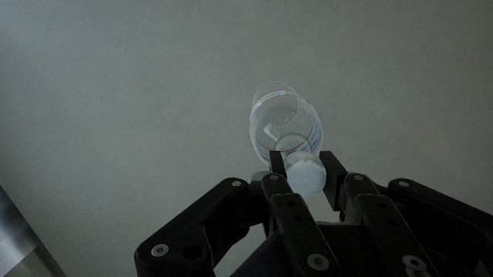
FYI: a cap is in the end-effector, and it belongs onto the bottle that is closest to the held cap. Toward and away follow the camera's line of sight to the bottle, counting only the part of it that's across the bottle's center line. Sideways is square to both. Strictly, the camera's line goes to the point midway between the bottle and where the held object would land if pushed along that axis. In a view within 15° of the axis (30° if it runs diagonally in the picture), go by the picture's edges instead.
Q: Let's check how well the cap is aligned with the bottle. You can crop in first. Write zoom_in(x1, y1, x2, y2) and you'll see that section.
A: zoom_in(250, 120, 350, 220)
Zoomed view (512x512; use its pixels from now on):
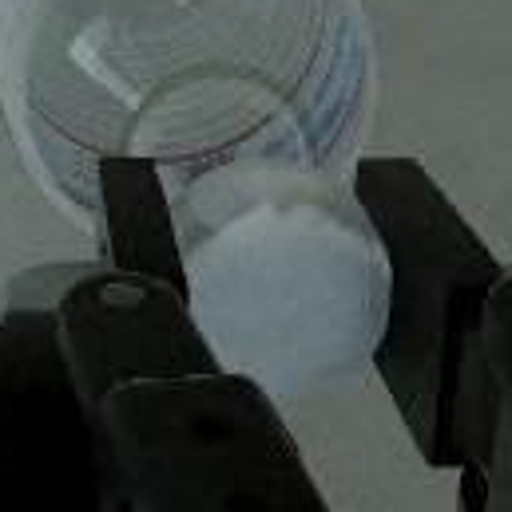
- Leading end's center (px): x=259, y=261
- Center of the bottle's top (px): x=228, y=187
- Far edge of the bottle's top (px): x=256, y=261
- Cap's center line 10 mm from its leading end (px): x=275, y=300
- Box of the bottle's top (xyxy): [141, 106, 315, 265]
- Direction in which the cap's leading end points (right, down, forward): [0.02, -0.33, 0.94]
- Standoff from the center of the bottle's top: 9.3 mm
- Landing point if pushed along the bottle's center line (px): x=247, y=230
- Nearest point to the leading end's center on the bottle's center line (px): x=239, y=217
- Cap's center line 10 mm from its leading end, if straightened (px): x=273, y=299
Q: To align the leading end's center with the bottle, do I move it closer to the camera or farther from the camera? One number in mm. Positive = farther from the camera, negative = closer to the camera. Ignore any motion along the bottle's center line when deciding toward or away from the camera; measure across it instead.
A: -6.7
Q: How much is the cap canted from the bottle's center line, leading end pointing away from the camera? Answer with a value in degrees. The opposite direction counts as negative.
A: -1
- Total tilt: 1°
